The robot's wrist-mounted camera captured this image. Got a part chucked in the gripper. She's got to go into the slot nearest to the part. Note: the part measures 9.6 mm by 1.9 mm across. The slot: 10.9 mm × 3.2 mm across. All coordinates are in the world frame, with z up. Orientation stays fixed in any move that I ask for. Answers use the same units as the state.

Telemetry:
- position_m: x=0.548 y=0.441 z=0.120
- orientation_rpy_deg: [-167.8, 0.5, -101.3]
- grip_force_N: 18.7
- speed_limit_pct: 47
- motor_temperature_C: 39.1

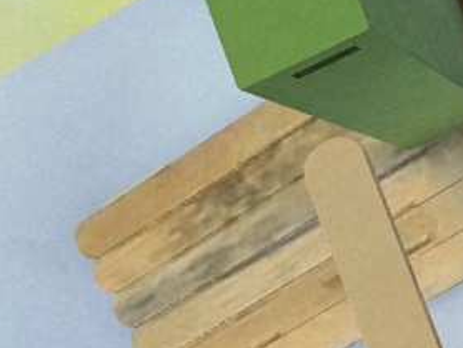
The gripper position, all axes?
x=0.548 y=0.441 z=0.120
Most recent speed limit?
47%
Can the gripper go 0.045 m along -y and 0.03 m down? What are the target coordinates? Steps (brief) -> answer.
Now at x=0.548 y=0.441 z=0.120
Move by x=0.000 y=-0.045 z=-0.030
x: 0.548 + 0.000 = 0.548
y: 0.441 - 0.045 = 0.396
z: 0.120 - 0.030 = 0.090
Final answer: x=0.548 y=0.396 z=0.090
